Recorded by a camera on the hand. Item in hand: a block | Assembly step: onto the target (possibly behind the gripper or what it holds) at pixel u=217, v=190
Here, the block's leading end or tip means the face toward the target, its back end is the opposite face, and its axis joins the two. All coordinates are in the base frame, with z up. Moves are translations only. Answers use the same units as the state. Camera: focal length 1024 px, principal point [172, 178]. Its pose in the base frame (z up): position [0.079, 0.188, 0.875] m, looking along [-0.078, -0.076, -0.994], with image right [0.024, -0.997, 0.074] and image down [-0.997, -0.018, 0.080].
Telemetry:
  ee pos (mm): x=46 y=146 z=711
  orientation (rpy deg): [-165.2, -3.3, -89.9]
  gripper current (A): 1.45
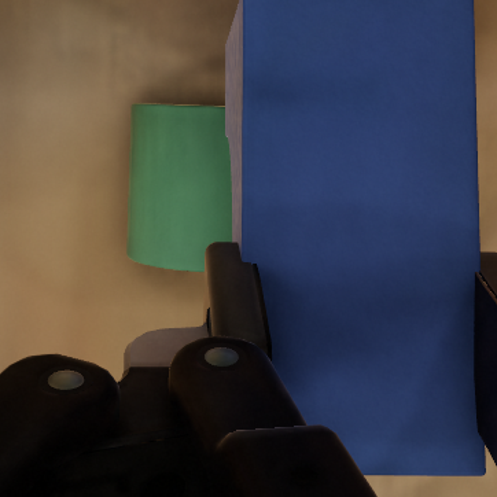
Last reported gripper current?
1.45 A
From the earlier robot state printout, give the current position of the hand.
x=46 y=146 z=711
